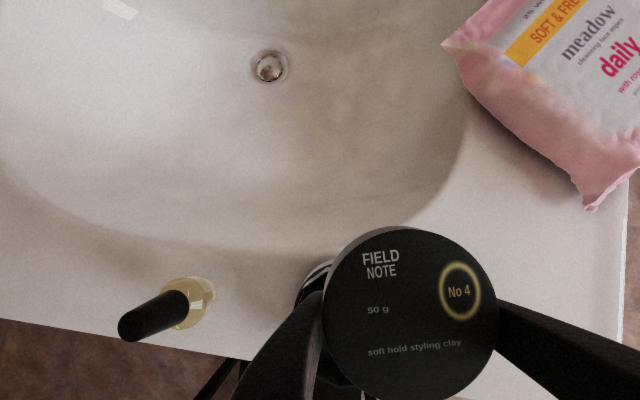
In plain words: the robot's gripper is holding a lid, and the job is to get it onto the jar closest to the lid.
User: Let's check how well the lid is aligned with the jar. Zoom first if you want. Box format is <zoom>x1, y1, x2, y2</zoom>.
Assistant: <zoom>170, 80, 490, 400</zoom>
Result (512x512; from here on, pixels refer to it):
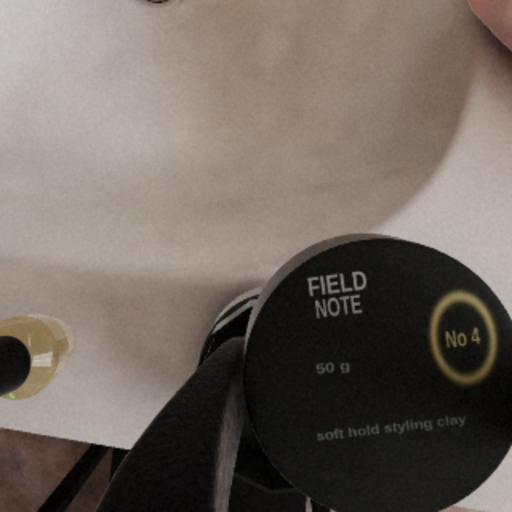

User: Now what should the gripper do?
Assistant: Tilt the lid's rear end 4 degrees to the near side, pivoting on its leading end. Shift the lid 30 mm left and 13 mm to the far side. Then push it straight on.

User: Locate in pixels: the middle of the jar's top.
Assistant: (282, 396)

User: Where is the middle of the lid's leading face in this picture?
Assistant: (364, 352)

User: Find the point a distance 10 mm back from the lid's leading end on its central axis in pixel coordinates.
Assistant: (373, 366)

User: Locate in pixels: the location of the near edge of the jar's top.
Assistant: (252, 306)

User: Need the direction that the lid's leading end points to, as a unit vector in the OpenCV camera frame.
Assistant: [0.03, 0.01, 1.00]

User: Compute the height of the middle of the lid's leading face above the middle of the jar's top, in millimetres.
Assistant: 21

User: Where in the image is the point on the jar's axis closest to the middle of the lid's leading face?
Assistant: (284, 424)

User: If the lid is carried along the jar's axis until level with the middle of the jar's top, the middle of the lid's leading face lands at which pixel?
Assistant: (350, 335)

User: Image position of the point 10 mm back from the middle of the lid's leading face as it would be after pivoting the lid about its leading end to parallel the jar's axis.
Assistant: (372, 363)
